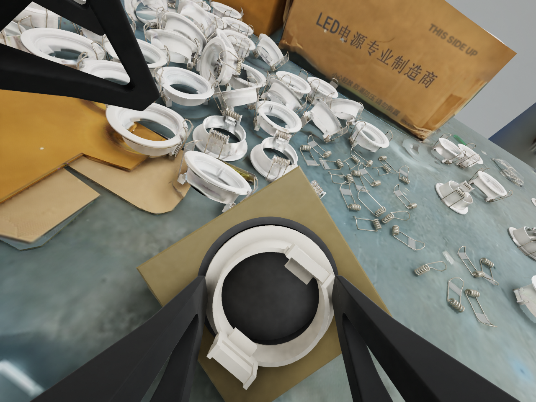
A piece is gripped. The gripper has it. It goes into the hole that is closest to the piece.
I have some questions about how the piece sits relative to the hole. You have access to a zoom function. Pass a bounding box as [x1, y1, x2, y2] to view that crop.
[160, 150, 400, 390]
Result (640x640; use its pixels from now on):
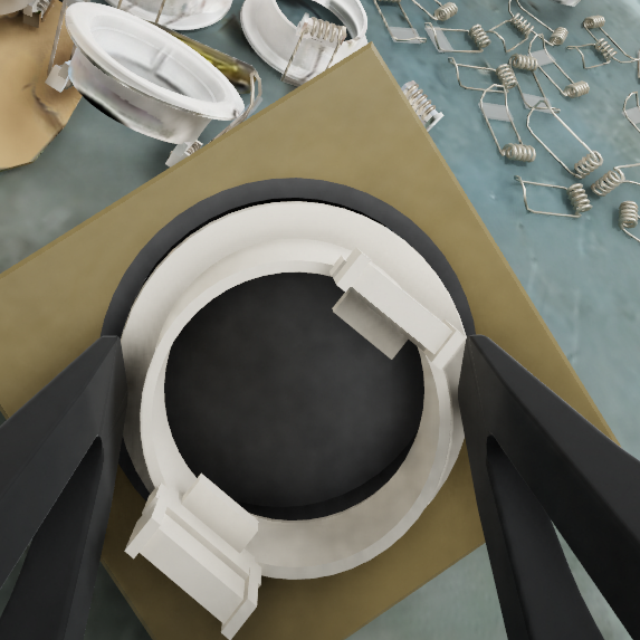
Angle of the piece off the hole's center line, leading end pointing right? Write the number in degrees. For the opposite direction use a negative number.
3
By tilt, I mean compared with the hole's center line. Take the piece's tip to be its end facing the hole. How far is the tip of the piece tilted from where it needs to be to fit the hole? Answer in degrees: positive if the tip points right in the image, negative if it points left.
+3°
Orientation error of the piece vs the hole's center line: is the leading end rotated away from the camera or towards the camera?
Away
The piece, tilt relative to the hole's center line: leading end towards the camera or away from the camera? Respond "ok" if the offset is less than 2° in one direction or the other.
Away
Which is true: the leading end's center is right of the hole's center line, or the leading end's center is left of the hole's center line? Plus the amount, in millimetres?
0 mm
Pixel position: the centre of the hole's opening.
(291, 369)
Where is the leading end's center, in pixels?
(293, 378)
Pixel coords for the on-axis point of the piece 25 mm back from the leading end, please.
(296, 437)
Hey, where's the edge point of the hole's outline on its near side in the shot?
(255, 201)
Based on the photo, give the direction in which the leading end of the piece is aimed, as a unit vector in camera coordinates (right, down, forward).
[-0.01, 0.06, 1.00]
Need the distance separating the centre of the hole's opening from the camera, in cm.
12.4 cm
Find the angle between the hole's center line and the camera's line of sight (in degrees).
21°
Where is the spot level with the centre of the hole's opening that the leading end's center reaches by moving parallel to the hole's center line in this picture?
(291, 368)
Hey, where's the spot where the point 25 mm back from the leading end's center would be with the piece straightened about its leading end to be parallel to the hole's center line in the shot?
(309, 449)
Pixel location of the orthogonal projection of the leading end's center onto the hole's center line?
(293, 379)
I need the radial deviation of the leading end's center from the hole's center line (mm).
0 mm
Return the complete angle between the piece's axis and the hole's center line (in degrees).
5°
